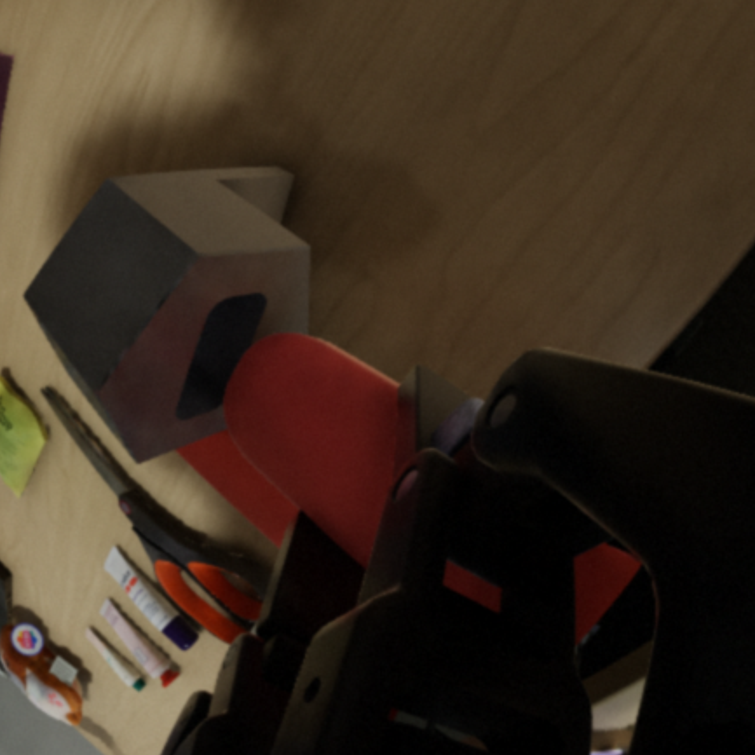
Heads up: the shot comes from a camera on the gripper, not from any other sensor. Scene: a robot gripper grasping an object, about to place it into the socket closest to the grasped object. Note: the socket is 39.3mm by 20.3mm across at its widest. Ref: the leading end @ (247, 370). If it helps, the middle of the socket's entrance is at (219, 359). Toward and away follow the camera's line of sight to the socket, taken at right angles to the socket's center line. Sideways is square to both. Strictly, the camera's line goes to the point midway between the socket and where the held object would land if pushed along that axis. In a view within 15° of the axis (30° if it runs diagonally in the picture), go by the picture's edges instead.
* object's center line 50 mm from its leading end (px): (396, 482)
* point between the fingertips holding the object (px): (385, 470)
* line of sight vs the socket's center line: 59 deg
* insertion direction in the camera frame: [-0.70, -0.62, 0.35]
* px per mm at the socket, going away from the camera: 2.0
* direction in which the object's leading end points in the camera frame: [-0.74, -0.54, 0.39]
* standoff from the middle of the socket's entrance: 3 mm

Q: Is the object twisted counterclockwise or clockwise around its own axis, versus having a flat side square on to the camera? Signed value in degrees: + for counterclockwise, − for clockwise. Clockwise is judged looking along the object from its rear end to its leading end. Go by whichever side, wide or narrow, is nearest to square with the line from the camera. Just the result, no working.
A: +16

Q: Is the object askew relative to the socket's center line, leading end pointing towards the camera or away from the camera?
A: away

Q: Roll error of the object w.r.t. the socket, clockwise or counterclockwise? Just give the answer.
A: clockwise

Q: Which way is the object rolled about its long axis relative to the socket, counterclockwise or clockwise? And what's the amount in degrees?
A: clockwise, 20 deg

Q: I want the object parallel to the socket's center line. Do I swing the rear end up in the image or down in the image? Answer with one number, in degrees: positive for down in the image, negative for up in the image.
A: +5

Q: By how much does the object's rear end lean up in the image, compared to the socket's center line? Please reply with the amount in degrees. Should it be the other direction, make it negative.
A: +5

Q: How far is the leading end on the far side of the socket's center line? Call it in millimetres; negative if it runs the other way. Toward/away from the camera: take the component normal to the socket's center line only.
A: +10

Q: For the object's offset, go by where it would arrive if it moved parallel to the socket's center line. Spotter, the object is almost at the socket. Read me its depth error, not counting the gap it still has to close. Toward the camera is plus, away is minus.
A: -10 mm

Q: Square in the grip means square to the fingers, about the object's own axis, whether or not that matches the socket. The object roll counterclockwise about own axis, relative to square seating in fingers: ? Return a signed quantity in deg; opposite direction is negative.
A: -11
